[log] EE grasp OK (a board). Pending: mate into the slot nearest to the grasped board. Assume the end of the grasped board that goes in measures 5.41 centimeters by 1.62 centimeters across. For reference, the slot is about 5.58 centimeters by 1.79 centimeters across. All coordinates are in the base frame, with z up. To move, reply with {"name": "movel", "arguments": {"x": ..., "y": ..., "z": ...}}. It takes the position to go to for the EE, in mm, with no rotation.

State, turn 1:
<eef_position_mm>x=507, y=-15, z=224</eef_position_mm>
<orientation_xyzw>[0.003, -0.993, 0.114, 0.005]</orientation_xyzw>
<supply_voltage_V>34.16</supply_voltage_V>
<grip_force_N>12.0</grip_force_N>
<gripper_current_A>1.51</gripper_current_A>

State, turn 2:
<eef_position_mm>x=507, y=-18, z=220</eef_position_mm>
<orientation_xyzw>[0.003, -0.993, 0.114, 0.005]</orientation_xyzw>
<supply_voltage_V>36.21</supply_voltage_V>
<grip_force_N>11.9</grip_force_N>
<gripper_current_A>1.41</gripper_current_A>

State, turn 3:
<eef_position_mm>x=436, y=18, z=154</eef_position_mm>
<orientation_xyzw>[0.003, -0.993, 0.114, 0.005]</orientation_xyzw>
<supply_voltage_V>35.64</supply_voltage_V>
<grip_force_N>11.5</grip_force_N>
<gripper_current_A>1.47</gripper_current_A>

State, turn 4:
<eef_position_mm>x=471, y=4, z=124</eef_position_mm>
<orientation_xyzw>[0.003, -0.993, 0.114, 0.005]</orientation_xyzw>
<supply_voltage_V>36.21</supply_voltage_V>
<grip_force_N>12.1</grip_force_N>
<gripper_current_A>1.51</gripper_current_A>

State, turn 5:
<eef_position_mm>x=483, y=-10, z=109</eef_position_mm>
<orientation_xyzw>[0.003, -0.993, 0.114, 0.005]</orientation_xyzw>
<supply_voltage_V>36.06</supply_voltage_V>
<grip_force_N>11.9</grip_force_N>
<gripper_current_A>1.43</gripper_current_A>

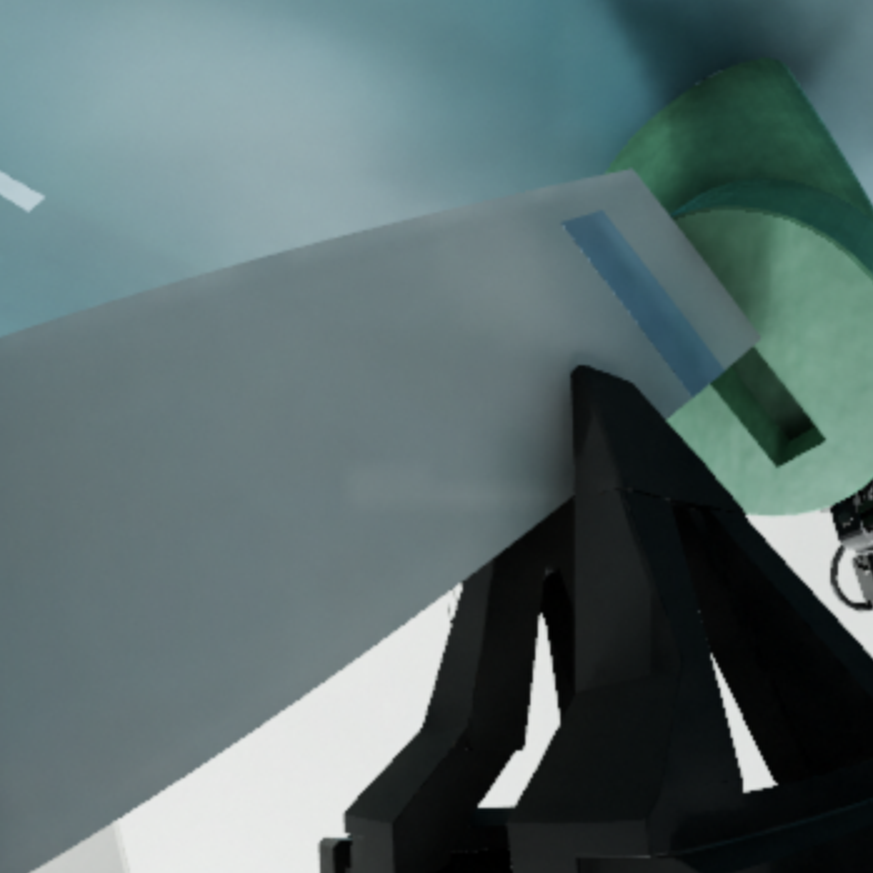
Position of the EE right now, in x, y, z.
x=483, y=-10, z=109

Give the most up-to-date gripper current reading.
1.43 A

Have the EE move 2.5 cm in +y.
{"name": "movel", "arguments": {"x": 483, "y": 15, "z": 109}}

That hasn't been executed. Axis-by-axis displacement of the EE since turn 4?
x=12, y=-14, z=-15
